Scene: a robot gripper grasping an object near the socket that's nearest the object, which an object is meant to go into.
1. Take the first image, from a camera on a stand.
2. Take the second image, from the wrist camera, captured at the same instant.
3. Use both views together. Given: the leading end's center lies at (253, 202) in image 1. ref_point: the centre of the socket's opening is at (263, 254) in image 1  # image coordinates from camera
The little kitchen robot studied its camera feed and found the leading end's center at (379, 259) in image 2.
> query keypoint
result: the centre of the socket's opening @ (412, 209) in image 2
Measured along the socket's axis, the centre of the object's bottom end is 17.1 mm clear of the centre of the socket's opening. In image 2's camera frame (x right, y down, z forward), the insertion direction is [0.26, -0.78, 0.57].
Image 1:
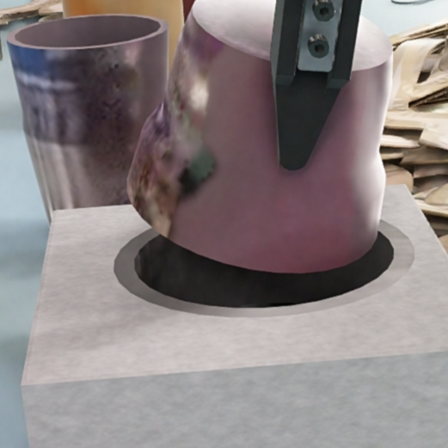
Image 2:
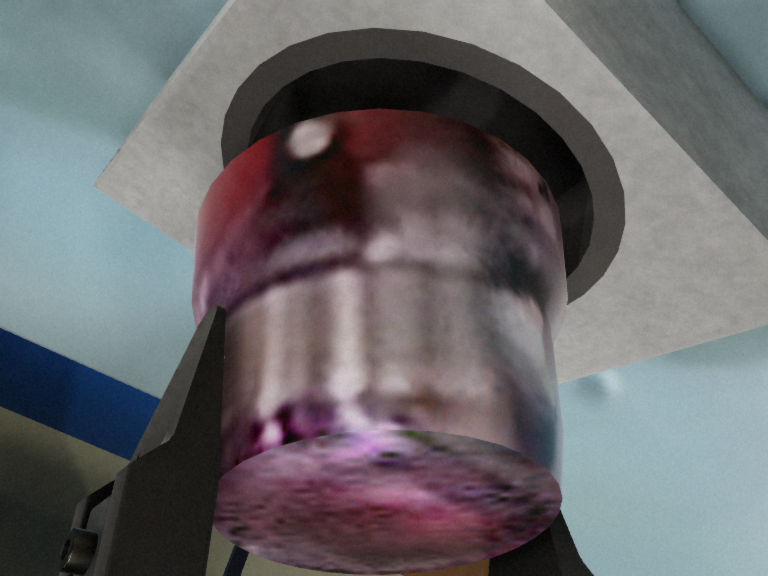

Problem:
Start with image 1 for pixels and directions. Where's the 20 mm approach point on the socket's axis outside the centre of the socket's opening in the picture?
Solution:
(260, 196)

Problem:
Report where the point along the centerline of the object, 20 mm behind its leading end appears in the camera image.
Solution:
(265, 147)

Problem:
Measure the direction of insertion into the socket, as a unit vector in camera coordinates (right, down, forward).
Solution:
[0.05, 0.92, 0.40]

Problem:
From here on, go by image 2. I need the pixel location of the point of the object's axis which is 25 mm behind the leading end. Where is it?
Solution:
(381, 348)

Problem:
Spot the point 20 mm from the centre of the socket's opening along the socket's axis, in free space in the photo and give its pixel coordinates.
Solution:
(391, 272)

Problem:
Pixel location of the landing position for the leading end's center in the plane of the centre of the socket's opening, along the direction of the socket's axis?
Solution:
(397, 206)

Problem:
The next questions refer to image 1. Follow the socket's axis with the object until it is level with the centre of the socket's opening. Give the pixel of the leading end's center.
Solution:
(255, 251)

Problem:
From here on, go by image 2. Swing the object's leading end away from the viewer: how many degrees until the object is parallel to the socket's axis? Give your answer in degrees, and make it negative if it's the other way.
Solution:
-7

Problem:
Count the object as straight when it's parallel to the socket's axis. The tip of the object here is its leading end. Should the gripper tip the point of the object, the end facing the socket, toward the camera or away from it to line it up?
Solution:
Toward the camera
